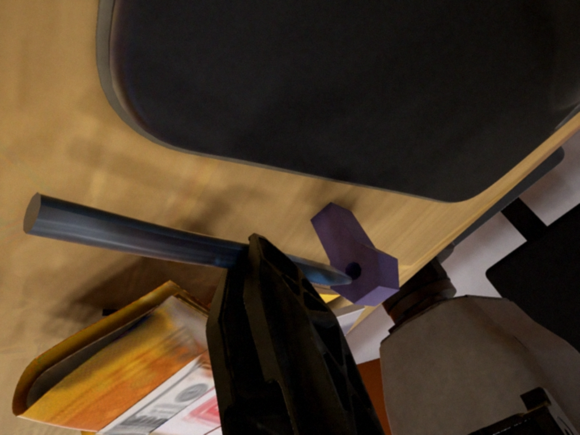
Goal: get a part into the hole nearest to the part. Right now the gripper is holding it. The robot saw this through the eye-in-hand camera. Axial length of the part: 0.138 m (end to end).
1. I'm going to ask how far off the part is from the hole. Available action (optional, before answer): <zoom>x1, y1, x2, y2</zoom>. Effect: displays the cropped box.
<zoom>280, 230, 380, 330</zoom>
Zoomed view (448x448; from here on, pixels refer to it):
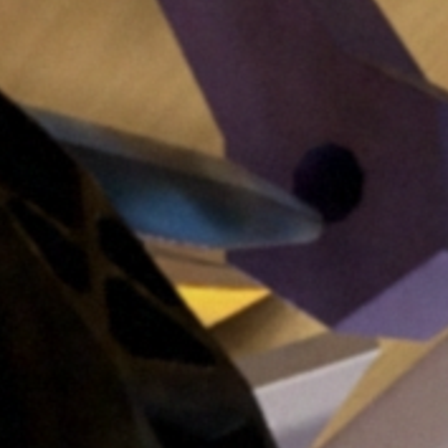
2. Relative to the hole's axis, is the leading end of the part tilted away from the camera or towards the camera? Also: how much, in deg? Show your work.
If it were straight, the part would be seen about 31° from end-on
It's seen about 32° from end-on
Its tail end leans 32 - 31 = 1° away from the camera, so its leading end points towards the camera
So: Towards, 1°
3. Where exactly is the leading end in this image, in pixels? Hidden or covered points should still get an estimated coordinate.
[307, 223]
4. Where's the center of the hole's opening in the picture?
[327, 183]
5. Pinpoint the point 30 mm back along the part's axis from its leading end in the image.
[144, 191]
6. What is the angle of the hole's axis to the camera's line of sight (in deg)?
31°
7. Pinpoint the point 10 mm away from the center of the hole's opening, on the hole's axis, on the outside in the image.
[280, 172]
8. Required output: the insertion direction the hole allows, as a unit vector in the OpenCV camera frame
[0.63, 0.22, 0.74]
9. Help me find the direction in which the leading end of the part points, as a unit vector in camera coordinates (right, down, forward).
[0.65, 0.23, 0.73]
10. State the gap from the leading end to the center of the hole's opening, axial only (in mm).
2.5 mm
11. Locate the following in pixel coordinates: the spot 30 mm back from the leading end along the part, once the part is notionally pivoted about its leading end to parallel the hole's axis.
[148, 192]
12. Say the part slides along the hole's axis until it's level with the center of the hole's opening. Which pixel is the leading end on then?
[319, 226]
